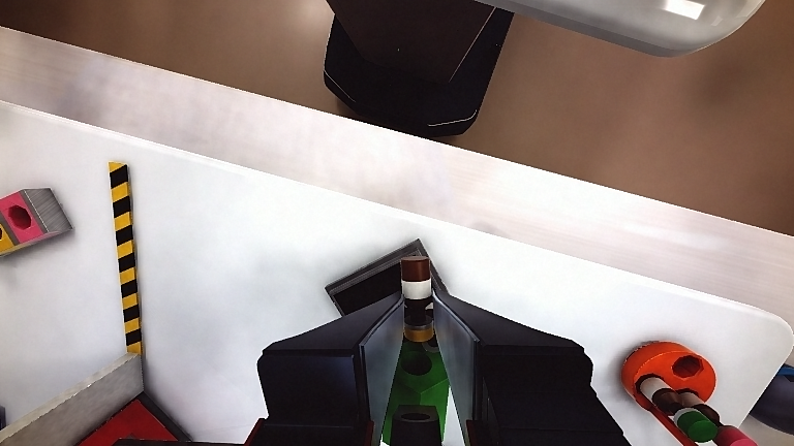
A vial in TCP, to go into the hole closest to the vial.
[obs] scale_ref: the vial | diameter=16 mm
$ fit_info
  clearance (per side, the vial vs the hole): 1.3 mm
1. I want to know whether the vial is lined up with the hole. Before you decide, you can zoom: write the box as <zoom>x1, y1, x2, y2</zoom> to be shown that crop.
<zoom>300, 210, 500, 410</zoom>
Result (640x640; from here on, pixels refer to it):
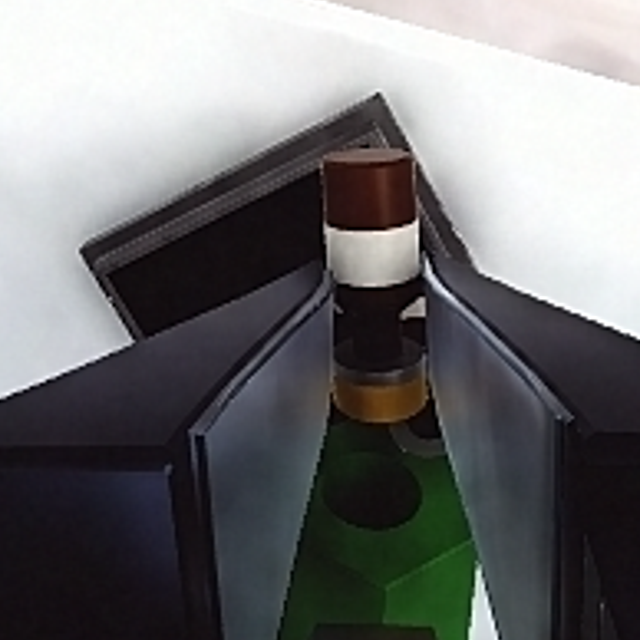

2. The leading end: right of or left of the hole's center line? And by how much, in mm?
0.6 mm right

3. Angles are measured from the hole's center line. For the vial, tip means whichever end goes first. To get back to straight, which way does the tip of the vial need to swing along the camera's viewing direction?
Away from the camera

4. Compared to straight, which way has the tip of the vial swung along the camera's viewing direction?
Toward the camera

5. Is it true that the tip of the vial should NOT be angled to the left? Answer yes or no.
no

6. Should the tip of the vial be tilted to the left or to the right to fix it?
The tip should be tilted to the left.

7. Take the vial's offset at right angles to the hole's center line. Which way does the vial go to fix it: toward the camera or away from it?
Away from the camera, 4.0 mm.

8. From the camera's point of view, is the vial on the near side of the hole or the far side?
The near side.

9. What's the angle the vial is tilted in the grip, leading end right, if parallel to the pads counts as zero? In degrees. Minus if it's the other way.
1
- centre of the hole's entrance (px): [370, 488]
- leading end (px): [380, 399]
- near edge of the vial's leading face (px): [377, 423]
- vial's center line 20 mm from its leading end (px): [374, 285]
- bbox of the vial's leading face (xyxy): [334, 378, 427, 423]
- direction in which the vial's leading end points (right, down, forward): [0.06, 1.00, 0.02]
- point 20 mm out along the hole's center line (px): [378, 391]

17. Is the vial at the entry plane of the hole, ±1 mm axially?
no
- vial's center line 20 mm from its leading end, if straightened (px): [389, 293]
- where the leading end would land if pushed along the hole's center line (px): [372, 505]
